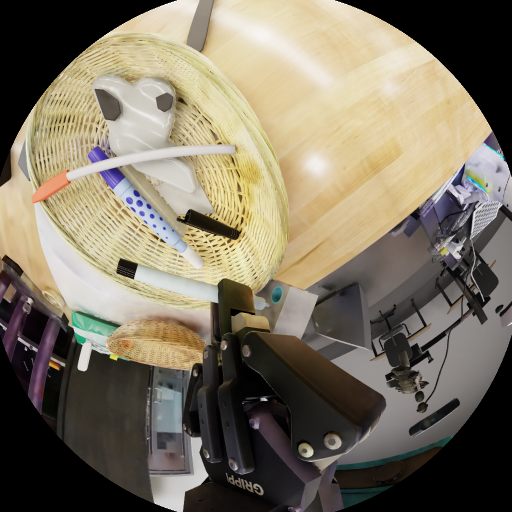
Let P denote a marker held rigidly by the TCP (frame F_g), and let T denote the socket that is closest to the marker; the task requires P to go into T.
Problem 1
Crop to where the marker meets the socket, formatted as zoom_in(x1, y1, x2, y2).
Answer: zoom_in(210, 270, 310, 370)
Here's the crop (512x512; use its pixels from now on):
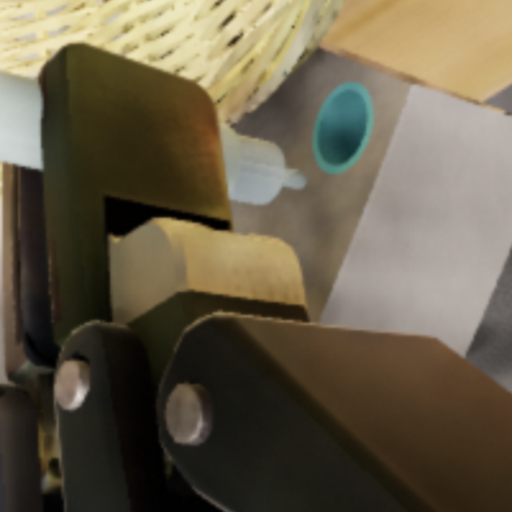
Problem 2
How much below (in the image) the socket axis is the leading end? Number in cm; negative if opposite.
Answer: 0.94
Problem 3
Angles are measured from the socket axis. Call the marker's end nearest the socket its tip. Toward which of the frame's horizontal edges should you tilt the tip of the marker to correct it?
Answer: Toward the bottom edge
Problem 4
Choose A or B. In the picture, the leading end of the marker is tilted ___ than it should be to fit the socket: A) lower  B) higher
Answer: B
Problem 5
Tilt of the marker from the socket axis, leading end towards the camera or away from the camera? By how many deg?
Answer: 7 degrees away
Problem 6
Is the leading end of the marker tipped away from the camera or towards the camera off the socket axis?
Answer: away
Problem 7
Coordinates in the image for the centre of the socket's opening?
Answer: [342, 127]
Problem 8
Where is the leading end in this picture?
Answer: [304, 181]
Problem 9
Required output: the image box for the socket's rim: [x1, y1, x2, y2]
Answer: [317, 89, 367, 165]
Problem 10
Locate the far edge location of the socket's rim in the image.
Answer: [320, 122]
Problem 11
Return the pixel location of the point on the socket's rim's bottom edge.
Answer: [331, 165]
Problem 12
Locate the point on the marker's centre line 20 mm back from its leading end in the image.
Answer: [198, 160]
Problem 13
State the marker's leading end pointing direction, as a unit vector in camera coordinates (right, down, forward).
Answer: [0.78, 0.31, 0.55]
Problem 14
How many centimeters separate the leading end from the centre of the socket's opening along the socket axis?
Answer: 0.44 cm
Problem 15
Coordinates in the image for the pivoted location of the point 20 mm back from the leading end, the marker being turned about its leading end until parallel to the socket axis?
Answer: [191, 151]
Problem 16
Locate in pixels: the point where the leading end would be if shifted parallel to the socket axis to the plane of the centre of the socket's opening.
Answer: [327, 186]
